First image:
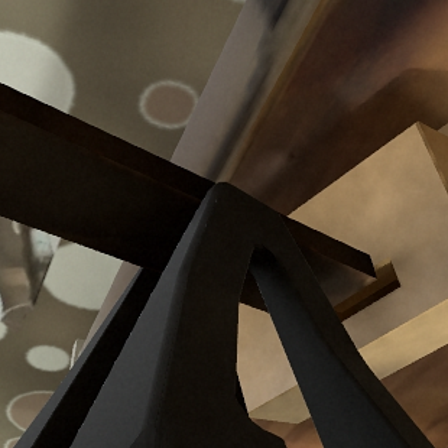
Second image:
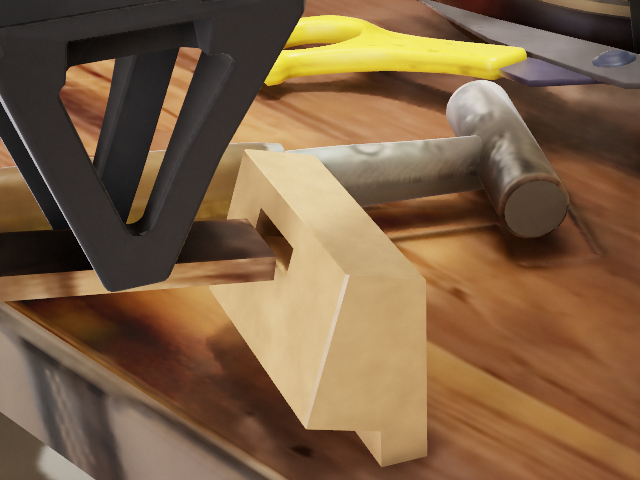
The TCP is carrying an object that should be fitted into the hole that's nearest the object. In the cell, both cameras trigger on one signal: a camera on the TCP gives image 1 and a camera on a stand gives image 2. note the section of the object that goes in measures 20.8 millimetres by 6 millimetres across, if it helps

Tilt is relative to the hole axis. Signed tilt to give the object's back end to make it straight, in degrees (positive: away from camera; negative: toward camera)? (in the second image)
-2°

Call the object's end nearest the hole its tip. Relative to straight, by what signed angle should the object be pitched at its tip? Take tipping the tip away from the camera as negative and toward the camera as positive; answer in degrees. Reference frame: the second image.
-2°

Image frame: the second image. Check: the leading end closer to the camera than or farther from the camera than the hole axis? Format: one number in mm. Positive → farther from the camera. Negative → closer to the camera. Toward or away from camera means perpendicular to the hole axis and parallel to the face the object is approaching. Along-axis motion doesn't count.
-1.0

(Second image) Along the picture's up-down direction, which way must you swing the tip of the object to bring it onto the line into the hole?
Downward

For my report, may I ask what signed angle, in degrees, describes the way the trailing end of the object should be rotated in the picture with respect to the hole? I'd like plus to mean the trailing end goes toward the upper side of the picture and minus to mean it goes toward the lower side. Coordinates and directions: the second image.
+7°

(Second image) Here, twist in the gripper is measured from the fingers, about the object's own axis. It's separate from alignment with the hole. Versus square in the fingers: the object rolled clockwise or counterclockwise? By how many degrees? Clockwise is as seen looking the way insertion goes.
counterclockwise, 1°

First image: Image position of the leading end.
(337, 291)

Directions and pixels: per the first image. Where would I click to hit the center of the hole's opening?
(354, 296)

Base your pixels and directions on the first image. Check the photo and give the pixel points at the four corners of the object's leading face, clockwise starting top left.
(300, 303), (370, 255), (377, 279), (305, 326)

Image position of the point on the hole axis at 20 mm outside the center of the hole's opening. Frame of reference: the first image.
(292, 278)

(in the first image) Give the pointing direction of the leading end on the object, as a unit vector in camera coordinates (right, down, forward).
[0.78, 0.35, 0.52]

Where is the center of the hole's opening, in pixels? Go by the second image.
(273, 241)

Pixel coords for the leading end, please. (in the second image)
(261, 248)

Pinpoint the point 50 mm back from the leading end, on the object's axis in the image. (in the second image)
(50, 262)

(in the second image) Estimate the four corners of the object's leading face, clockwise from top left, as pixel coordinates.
(246, 218), (279, 256), (276, 280), (244, 241)

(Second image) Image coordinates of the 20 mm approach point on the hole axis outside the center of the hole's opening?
(193, 235)

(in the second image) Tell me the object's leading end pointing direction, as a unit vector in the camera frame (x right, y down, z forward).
[0.92, -0.06, 0.40]

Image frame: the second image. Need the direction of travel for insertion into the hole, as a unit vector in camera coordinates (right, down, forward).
[0.90, 0.07, 0.43]

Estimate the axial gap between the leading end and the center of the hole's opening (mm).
3.3 mm

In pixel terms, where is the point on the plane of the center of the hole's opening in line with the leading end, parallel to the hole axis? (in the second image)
(274, 249)

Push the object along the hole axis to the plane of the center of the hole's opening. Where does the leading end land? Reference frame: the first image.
(346, 294)
